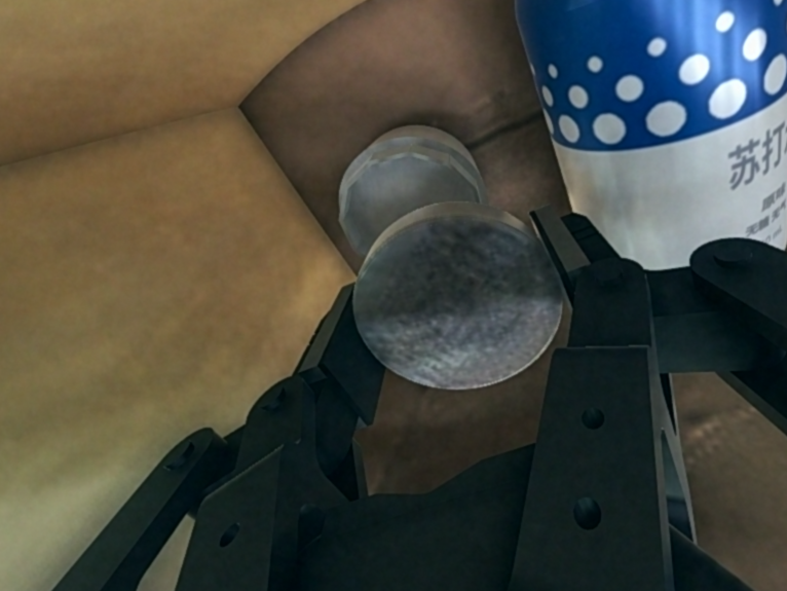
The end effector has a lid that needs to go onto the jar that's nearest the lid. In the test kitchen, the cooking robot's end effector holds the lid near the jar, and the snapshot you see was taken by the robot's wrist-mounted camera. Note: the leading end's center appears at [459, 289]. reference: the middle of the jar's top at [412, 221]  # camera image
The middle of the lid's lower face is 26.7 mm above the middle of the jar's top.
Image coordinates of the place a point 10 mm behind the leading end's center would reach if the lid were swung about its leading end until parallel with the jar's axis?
[459, 313]

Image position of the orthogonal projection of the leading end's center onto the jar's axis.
[403, 268]

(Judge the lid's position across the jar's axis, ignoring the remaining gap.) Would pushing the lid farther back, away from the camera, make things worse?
Yes

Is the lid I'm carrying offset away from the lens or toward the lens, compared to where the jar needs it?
It's offset away from the lens.

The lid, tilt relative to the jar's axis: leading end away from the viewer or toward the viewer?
away

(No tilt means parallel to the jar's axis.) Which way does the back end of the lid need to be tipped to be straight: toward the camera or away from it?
The back end needs to be tipped away from the camera.
